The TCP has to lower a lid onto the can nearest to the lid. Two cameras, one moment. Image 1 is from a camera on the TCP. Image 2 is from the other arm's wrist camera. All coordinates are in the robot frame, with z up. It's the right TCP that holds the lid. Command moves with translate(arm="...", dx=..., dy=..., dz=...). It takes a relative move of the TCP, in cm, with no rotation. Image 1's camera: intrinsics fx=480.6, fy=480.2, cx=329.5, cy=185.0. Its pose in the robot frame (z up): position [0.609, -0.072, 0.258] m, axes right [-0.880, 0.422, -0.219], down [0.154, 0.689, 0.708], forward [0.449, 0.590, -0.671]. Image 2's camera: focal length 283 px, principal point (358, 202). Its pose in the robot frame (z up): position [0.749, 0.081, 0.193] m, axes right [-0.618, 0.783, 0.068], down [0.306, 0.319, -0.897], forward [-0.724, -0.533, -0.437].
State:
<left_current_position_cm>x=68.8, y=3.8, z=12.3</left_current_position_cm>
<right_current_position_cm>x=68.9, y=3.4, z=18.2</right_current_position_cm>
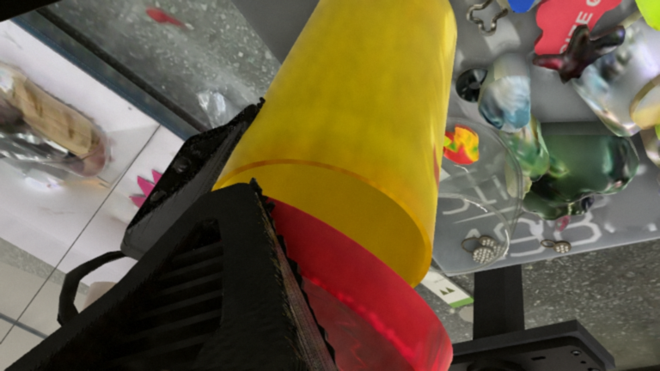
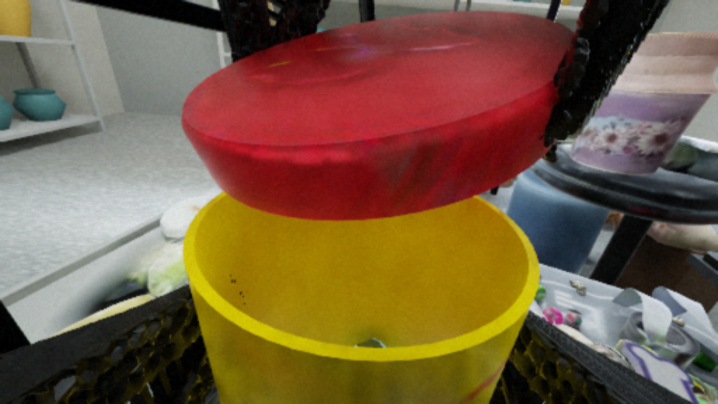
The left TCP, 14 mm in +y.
translate(arm="left", dx=0.0, dy=1.4, dz=0.0)
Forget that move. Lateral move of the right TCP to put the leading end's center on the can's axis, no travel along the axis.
translate(arm="right", dx=1.2, dy=0.8, dz=0.0)
